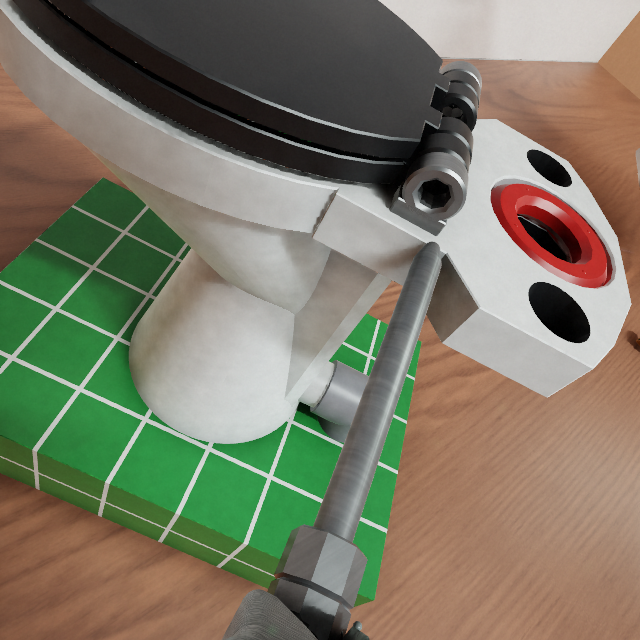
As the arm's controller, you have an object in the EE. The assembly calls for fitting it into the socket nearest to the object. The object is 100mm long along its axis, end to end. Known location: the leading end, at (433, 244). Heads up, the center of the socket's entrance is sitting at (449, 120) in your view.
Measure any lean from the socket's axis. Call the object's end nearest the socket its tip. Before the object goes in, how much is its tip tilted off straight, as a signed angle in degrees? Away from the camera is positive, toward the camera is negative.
-4.5°
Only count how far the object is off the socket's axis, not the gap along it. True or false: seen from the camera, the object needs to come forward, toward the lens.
True
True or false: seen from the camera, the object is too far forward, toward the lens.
False
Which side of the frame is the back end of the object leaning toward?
Left
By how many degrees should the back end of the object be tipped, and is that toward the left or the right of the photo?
5.2°, toward the right.
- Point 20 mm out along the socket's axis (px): (441, 159)
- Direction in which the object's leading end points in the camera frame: [0.35, -0.73, 0.58]
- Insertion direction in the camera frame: [0.27, -0.70, 0.66]
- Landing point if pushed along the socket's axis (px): (450, 157)
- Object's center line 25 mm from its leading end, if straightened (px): (417, 327)
